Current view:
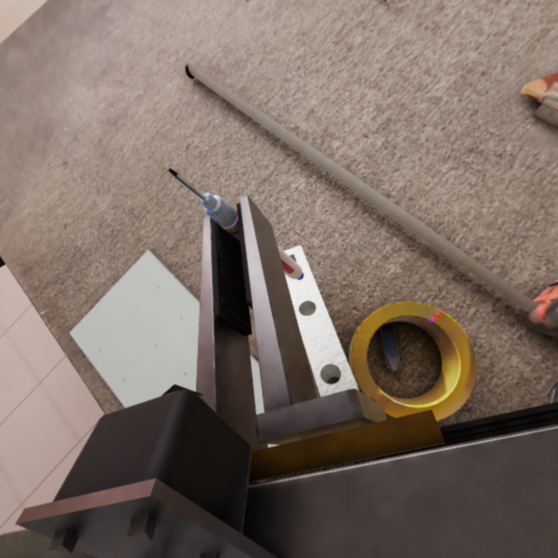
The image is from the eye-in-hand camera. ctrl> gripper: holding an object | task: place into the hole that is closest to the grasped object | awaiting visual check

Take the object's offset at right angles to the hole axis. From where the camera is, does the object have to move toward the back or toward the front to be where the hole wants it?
front
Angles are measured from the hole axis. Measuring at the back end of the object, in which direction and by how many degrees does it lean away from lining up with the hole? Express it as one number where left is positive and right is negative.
+14°
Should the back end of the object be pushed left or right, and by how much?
Right, 14°
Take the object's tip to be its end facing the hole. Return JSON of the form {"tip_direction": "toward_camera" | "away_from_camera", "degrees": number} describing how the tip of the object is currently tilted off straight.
{"tip_direction": "away_from_camera", "degrees": 16}
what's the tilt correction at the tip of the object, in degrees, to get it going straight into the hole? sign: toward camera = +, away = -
+16°
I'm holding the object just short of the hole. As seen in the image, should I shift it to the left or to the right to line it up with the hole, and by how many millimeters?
To the left, 3 mm
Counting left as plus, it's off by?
-3 mm
